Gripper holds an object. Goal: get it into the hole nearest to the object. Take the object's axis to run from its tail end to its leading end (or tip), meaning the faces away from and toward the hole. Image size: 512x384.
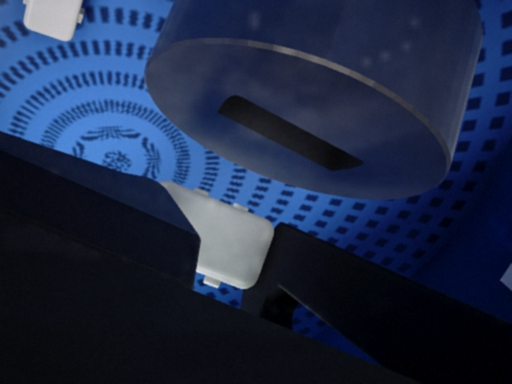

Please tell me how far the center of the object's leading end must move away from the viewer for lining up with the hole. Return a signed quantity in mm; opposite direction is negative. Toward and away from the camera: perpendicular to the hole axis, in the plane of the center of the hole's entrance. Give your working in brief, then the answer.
Leading end at (219, 197), hole at (289, 136)
Gap along the axis ≈ 13.5 mm
Pushed straight in, it lands at (242, 135)
Its miss has a component of 14.9 px away from the viewer
Scale that way ≈ 1.93 px/mm
Offset = 14.9 / 1.93 = 7.7 mm
So: -7.7
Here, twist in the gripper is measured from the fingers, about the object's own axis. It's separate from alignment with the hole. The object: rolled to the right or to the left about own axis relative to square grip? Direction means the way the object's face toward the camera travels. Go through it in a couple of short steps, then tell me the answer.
Across its leading end, its midline runs from (166, 176) to (271, 218)
Square in the fingers, that would run from (167, 174) to (268, 219)
So it's rolled about 12° to the left
So: left
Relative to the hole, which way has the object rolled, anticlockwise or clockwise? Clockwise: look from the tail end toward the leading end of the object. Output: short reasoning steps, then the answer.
Across its leading end, its midline runs from (166, 176) to (271, 218)
Matched to the hole, that would run from (168, 173) to (267, 220)
So it's rolled about 17° anticlockwise
So: anticlockwise
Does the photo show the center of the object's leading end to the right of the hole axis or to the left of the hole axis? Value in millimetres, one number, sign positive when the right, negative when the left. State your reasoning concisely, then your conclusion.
Leading end at (219, 197), hole at (289, 136)
Gap along the axis ≈ 13.5 mm
Pushed straight in, it lands at (242, 135)
Its miss has a component of 44.7 px to the left
Scale that way ≈ 5.24 px/mm
Offset = 44.7 / 5.24 = 8.5 mm
So: -8.5
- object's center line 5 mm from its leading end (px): (209, 221)
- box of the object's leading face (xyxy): [166, 173, 273, 216]
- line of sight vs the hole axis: 68 deg
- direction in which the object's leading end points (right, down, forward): [0.34, -0.90, 0.27]
